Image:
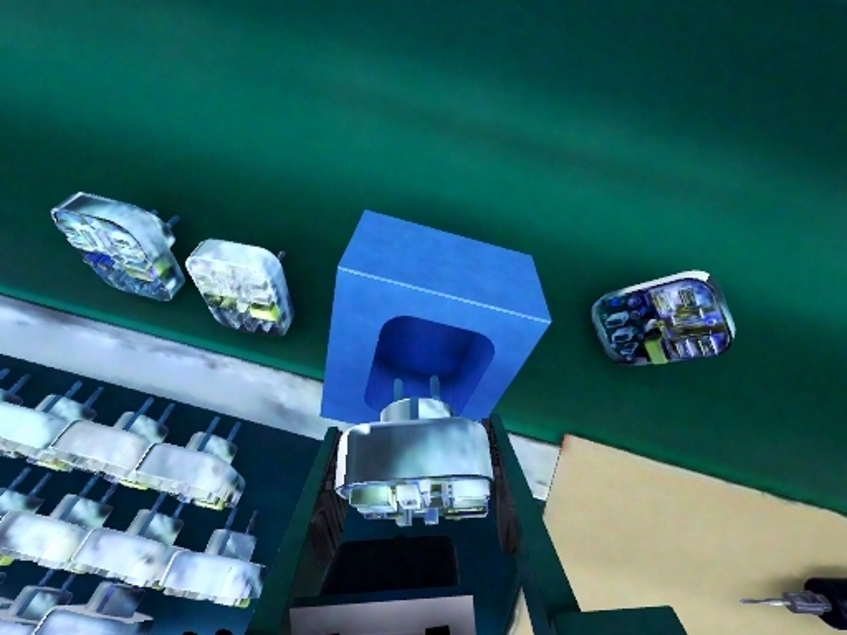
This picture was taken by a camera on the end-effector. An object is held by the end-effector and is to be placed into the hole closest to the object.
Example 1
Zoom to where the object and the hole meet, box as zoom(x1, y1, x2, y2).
zoom(270, 160, 600, 490)
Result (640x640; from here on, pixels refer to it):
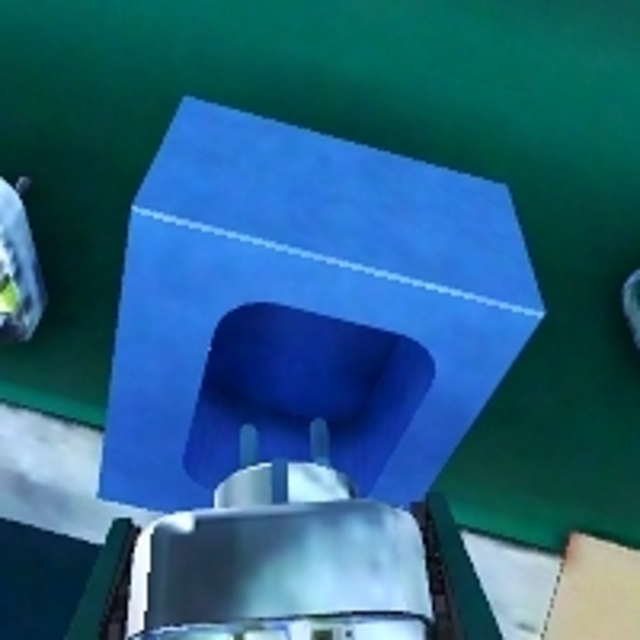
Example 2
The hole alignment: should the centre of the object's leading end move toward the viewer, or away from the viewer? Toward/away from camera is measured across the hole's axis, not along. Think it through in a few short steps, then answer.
Leading end at (283, 422), hole at (298, 423)
Gap along the axis ≈ 4.3 mm
Pushed straight in, it lands at (284, 410)
Its miss has a component of 11.3 px toward the viewer
Scale that way ≈ 2.37 px/mm
Offset = 11.3 / 2.37 = 4.8 mm
So: away
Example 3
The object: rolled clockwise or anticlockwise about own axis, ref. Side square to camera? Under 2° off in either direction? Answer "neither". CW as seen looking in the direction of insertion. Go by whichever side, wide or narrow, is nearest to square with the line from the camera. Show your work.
Across its leading end, its midline runs from (242, 426) to (324, 419)
Square to the camera, that would run from (241, 424) to (324, 420)
So it's rolled about 4° anticlockwise
So: anticlockwise
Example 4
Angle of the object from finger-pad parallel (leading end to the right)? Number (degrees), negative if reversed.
1
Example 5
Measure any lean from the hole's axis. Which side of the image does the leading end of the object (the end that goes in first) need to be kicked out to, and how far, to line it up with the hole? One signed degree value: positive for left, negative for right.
-8°
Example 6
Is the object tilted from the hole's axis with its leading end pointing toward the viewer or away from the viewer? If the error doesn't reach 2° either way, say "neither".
toward
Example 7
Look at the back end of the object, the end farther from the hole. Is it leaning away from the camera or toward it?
Away
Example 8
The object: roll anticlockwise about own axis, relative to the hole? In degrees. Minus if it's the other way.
19
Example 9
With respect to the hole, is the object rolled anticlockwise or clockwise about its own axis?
anticlockwise
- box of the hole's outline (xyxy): [176, 290, 453, 522]
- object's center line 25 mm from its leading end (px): (286, 512)
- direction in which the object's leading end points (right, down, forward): [-0.05, -0.80, 0.60]
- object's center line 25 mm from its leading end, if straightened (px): (273, 502)
